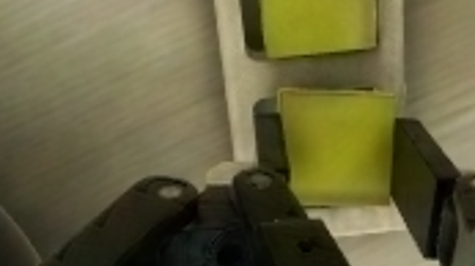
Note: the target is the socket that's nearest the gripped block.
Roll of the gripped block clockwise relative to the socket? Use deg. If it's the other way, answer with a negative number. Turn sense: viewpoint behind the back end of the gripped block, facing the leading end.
9
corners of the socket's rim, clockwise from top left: (250,99), (381,85), (386,201), (263,214)
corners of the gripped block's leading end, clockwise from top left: (277,87), (386,92), (381,198), (272,195)
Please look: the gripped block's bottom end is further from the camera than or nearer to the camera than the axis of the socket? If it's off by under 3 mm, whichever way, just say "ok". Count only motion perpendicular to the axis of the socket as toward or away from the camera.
nearer
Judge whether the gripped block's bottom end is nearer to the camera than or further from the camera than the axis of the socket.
nearer
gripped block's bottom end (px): (329,143)
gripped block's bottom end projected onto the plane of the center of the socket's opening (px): (326,134)
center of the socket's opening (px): (320,152)
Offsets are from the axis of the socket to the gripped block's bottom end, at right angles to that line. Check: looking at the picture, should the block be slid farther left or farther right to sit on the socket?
Farther left
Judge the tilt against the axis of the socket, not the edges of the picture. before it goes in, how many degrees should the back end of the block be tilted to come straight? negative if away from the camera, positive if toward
-13°
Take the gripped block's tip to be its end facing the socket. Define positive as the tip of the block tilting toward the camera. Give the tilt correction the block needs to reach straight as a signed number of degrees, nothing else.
13
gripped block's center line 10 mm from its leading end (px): (335,149)
